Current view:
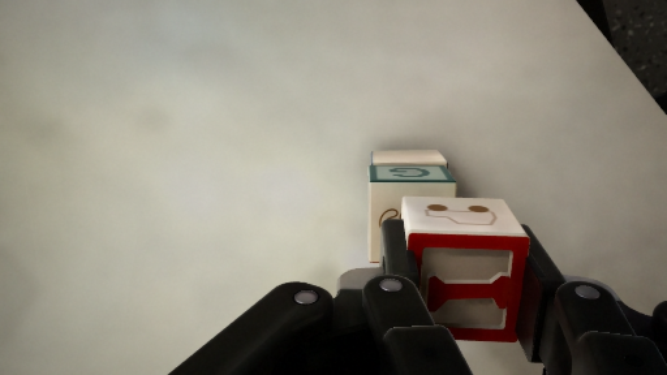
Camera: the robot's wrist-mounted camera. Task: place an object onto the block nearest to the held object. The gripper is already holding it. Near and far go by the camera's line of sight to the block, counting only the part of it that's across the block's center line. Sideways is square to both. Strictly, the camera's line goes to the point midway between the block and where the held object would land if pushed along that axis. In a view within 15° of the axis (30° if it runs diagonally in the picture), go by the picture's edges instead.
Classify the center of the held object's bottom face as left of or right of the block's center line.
right
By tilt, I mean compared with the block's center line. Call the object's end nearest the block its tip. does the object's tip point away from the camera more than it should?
no
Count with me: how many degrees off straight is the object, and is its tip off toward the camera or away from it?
4 degrees, toward the camera.
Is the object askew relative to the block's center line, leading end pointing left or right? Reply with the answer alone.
right
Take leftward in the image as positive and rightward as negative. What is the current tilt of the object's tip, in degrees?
-2°
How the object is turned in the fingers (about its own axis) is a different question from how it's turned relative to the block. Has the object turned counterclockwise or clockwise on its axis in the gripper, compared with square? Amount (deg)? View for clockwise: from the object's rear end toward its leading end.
counterclockwise, 1 degree
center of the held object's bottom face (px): (449, 243)
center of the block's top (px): (412, 223)
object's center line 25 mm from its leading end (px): (461, 280)
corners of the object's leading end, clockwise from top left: (402, 195), (504, 198), (494, 289), (397, 285)
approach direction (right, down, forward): [0.05, -0.23, 0.97]
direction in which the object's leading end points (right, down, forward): [0.06, -0.30, 0.95]
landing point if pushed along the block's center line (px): (439, 220)
